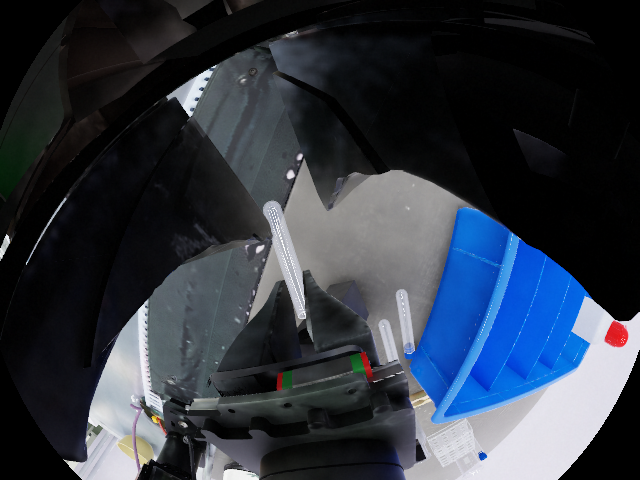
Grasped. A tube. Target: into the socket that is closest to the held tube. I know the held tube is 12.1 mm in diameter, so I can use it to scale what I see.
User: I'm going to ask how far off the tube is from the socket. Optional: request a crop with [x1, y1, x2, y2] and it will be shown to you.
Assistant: [250, 240, 370, 360]
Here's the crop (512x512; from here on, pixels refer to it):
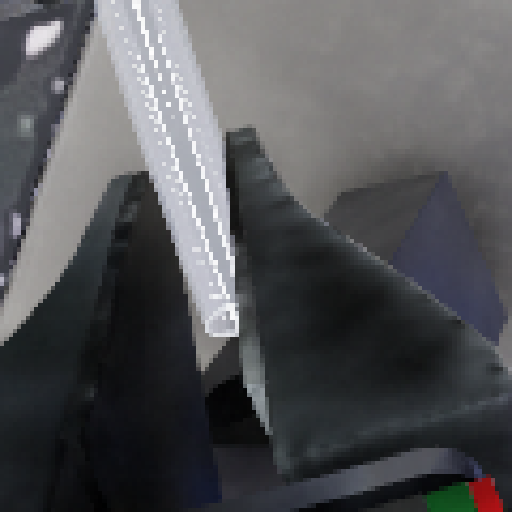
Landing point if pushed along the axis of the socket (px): [272, 372]
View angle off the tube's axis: 68°

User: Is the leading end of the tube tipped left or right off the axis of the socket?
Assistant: Left

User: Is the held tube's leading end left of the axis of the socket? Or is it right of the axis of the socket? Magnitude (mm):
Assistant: Right, 7 mm

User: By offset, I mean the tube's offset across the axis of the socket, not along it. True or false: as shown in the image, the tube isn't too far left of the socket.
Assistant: True
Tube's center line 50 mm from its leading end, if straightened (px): [93, 27]
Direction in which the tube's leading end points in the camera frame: [0.29, 0.95, 0.09]
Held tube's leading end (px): [242, 317]
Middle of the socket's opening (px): [238, 397]

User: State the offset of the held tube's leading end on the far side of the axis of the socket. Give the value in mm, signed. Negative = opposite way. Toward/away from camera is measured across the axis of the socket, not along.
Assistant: 2
